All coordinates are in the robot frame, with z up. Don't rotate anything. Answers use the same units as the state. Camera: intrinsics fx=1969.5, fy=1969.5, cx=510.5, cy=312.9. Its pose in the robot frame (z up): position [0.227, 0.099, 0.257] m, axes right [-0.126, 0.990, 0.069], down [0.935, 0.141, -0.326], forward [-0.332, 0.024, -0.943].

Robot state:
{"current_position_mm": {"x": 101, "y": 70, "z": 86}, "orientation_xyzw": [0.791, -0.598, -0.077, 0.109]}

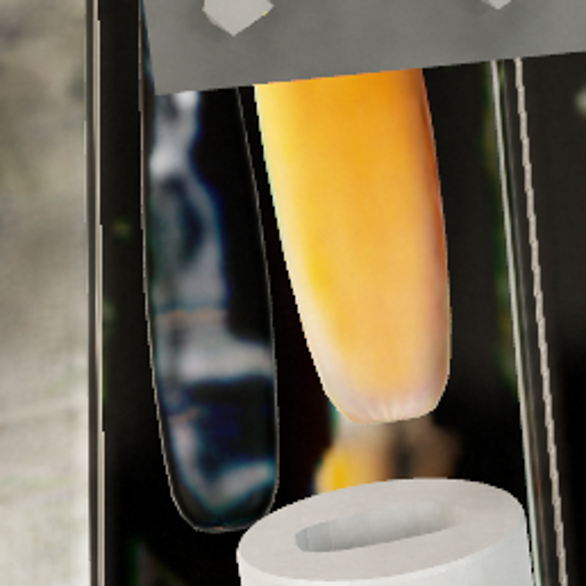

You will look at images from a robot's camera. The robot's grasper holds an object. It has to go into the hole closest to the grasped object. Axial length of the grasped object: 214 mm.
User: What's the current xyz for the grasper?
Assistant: {"x": 101, "y": 70, "z": 86}
